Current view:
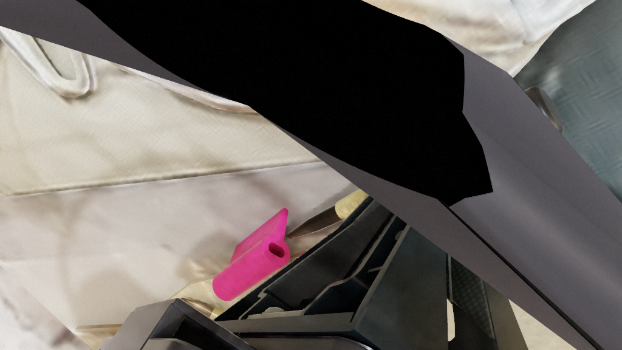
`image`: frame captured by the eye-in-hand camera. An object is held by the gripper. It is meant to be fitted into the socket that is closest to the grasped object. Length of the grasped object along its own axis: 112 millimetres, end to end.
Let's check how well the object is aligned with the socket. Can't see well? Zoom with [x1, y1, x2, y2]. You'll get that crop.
[250, 150, 360, 260]
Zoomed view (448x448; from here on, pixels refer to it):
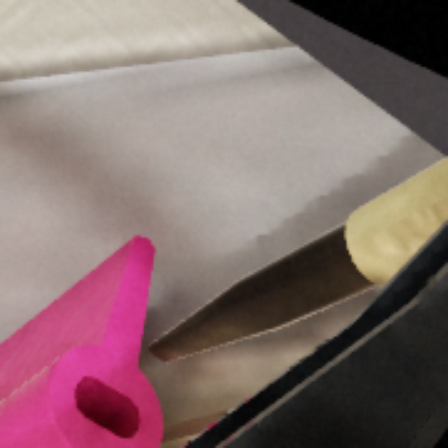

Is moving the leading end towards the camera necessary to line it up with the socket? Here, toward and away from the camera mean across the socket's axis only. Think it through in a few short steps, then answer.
Leading end at (158,353), socket at (107,407)
Gap along the axis ≈ 6.3 mm
Pushed straight in, it lands at (124,377)
Its miss has a component of 30.5 px away from the camera
Scale that way ≈ 6.75 px/mm
Offset = 30.5 / 6.75 = 4.5 mm
Answer: yes

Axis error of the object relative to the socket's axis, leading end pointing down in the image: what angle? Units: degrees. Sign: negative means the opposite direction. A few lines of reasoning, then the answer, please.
Leading end at (158,353)
30 mm back along its center line: (358,254)
If it were straight, that would be at (340,221)
The difference has a component of 37.1 px down in the image
At about 10.44 px/mm, that's 37.1 / 10.44 = 3.6 mm
Its rear end leans asin(3.6 / 30) = 7° that way, so its leading end points up in the image
Answer: -7

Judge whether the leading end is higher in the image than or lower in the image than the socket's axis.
higher

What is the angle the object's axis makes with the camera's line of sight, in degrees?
45

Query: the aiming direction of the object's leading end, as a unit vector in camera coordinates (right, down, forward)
[-0.67, 0.41, 0.62]
